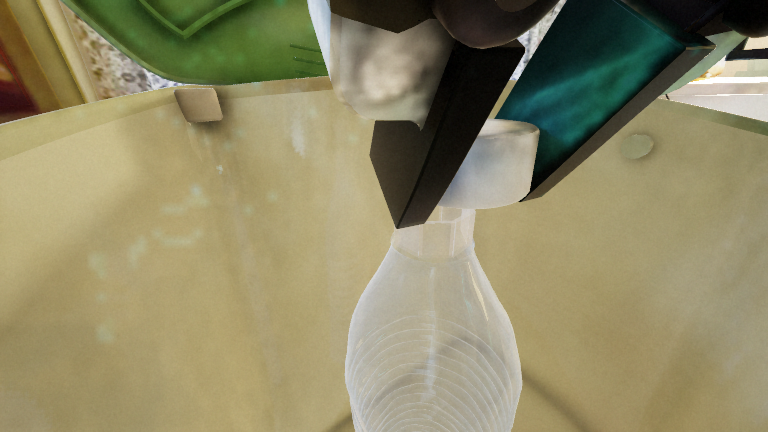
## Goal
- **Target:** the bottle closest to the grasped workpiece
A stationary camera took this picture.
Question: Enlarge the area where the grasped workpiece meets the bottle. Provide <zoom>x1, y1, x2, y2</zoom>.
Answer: <zoom>330, 110, 610, 390</zoom>
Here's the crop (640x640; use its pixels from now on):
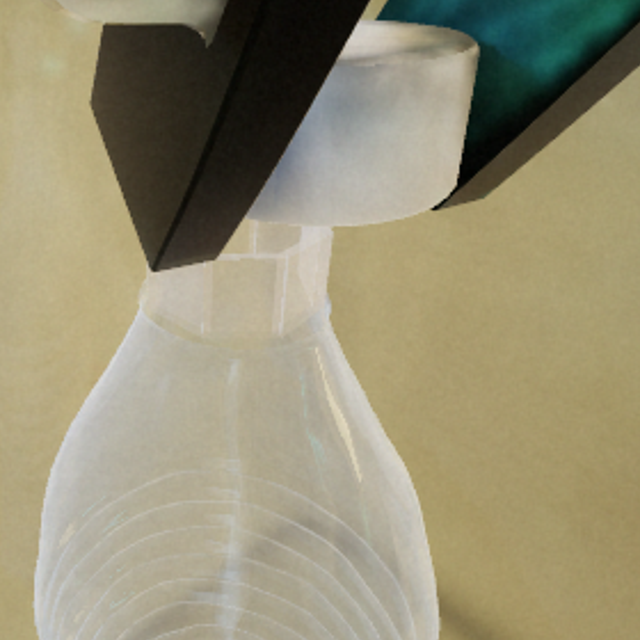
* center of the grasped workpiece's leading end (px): (302, 176)
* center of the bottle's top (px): (234, 218)
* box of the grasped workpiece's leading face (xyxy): [165, 137, 453, 232]
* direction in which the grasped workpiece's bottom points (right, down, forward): [0.05, 0.90, 0.43]
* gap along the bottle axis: 8 mm
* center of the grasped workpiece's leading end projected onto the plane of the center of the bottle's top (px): (295, 248)

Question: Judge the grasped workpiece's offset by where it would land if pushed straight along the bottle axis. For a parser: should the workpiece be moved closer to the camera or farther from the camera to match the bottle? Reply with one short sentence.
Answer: It should be moved farther from the camera.

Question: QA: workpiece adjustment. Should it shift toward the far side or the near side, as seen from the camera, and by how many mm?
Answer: Far side, 7 mm

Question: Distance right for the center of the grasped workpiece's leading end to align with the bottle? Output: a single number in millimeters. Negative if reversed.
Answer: -7

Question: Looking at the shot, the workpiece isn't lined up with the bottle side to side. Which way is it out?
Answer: Right

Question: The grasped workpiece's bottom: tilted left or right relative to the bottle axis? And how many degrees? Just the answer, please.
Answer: right, 1°

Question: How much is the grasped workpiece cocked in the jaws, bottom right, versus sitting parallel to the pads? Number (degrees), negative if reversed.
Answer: 0
